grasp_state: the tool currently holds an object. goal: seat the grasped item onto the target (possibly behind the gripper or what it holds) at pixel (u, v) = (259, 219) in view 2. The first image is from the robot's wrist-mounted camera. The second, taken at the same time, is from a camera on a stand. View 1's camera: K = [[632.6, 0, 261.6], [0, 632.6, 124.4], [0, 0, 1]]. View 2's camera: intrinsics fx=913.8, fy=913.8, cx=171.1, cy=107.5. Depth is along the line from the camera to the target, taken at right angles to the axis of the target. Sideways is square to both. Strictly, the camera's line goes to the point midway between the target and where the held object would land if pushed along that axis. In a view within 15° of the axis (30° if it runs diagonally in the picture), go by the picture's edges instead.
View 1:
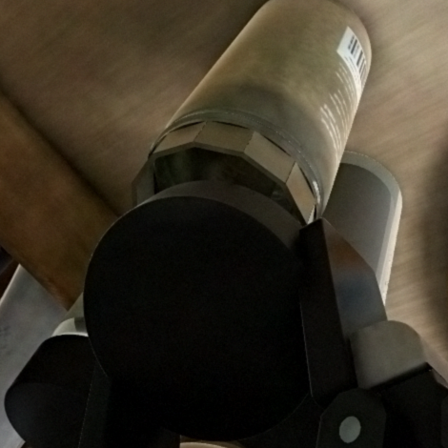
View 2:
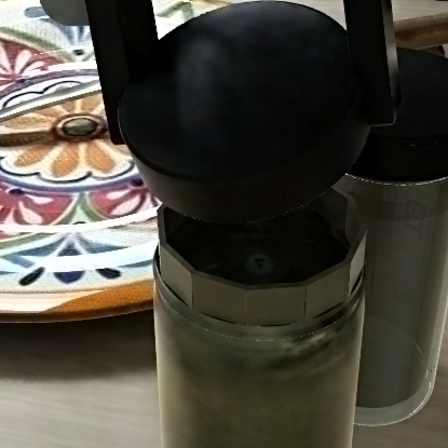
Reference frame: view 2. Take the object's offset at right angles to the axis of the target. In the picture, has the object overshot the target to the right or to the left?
It has overshot to the left.
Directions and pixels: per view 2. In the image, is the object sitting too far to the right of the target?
No
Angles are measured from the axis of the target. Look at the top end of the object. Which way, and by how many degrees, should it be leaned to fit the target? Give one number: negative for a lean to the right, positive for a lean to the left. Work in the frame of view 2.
-14°
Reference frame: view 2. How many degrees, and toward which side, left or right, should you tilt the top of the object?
14 degrees, right
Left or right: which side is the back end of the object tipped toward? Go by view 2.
Left
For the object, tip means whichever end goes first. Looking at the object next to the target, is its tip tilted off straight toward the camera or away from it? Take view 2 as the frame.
Its tip is tilted off away from the camera.
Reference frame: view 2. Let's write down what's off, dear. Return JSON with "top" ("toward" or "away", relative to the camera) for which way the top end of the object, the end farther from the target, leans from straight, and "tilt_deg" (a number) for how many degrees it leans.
{"top": "toward", "tilt_deg": 16}
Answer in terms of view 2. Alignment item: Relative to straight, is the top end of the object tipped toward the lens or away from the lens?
The top end is tipped 16° toward the lens.
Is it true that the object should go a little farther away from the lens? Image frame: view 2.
No
